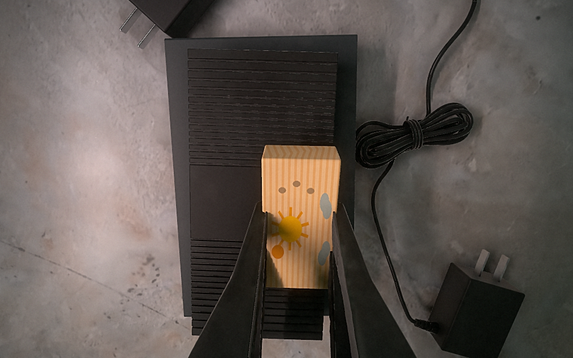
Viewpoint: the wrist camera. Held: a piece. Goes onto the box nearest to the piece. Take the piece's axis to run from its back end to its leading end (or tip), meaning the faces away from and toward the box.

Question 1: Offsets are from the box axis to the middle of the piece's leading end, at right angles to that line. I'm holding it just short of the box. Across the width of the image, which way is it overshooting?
To the right.
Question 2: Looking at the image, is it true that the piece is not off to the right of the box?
No
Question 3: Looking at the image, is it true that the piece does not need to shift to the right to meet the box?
Yes
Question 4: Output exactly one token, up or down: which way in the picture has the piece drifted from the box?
up
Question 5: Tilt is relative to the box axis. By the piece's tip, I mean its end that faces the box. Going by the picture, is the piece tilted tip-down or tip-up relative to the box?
tip-up
